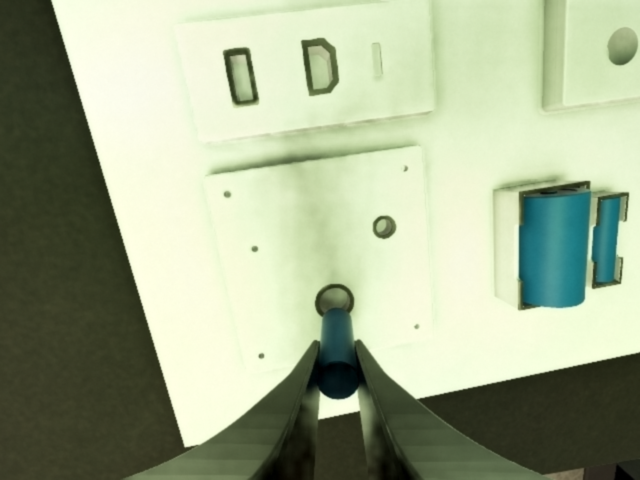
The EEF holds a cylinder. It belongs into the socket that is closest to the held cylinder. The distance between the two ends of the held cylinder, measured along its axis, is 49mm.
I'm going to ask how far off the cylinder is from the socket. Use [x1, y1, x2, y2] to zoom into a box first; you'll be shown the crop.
[280, 250, 420, 390]
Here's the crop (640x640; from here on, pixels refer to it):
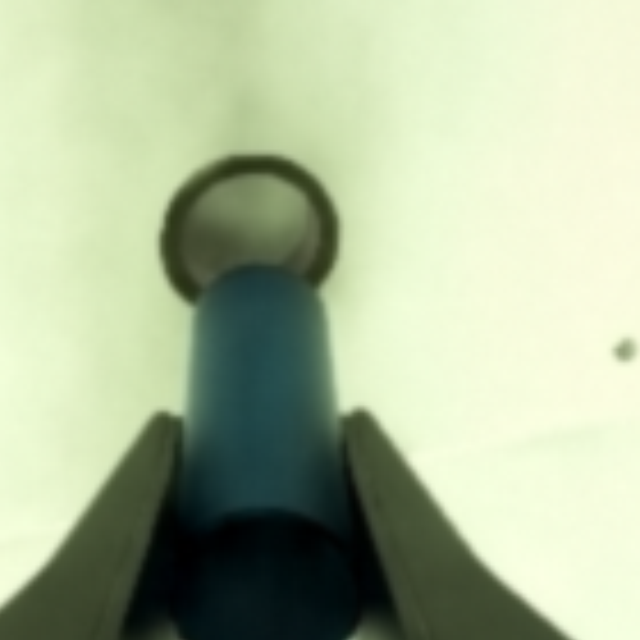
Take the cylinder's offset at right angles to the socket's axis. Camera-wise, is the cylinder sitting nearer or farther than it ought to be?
farther
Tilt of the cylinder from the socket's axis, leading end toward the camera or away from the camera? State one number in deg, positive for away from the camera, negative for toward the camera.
4
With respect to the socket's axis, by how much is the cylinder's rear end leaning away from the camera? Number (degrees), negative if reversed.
-4
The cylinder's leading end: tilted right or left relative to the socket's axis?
Right
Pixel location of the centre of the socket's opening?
[251, 240]
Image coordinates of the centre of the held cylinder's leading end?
[260, 326]
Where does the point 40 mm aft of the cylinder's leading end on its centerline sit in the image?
[263, 532]
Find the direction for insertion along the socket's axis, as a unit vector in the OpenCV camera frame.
[-0.11, -0.20, 0.97]
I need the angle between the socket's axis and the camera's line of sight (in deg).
26°
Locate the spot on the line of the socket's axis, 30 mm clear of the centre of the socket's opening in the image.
[298, 366]
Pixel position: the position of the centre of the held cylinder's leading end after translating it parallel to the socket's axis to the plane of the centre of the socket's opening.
[251, 301]
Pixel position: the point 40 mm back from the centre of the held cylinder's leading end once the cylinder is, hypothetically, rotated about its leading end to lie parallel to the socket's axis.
[333, 542]
